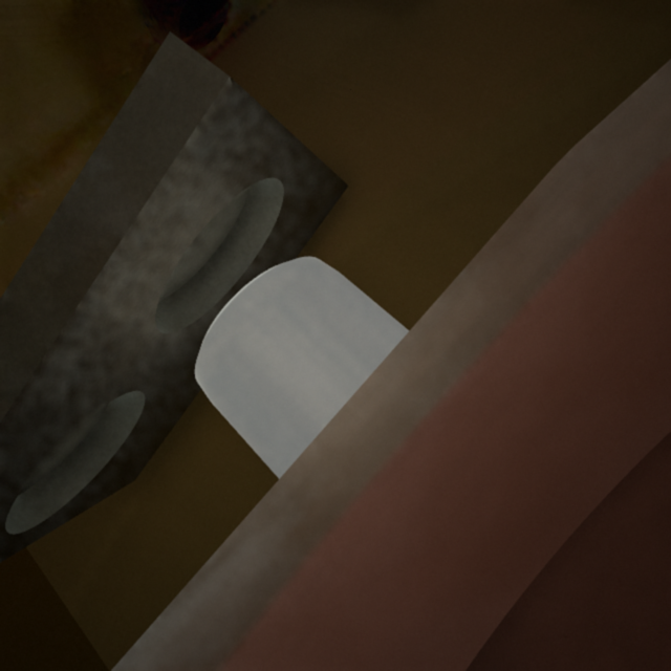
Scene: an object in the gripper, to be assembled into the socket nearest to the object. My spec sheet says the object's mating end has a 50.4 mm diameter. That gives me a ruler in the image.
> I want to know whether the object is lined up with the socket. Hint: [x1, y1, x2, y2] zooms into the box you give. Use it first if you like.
[80, 60, 490, 470]
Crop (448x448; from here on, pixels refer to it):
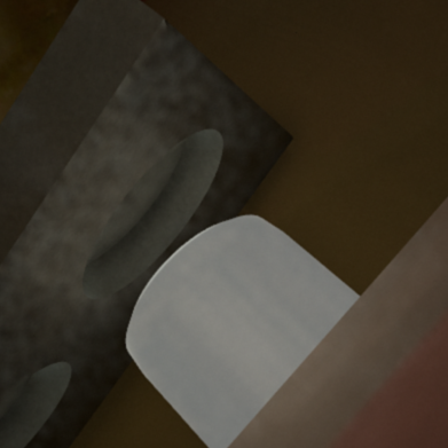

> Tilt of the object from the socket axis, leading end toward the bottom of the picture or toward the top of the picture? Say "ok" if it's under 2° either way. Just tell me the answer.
up

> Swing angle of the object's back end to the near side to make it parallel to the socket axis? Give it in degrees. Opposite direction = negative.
-12

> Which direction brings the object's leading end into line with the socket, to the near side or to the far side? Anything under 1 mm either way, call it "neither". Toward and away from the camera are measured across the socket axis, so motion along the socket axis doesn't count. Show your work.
Leading end at (193, 281), socket at (156, 216)
Gap along the axis ≈ 15.3 mm
Pushed straight in, it lands at (148, 246)
Its miss has a component of 11.5 px to the far side
Scale that way ≈ 1.17 px/mm
Offset = 11.5 / 1.17 = 9.8 mm
Answer: near side

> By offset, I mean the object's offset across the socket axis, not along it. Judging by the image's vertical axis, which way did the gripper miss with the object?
Down

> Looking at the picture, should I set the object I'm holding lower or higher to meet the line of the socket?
higher

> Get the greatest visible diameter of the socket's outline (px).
211 px

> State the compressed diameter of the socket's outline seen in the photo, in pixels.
65 px

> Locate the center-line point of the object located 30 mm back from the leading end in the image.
(273, 360)

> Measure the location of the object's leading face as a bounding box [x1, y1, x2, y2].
[124, 214, 254, 345]

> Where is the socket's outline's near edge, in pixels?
(128, 191)

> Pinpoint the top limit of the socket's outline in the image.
(221, 135)

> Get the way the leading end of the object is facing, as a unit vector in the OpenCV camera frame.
[-0.70, -0.65, 0.30]

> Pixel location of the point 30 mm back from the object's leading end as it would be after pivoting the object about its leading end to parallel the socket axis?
(283, 353)

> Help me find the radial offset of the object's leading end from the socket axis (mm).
12.1 mm
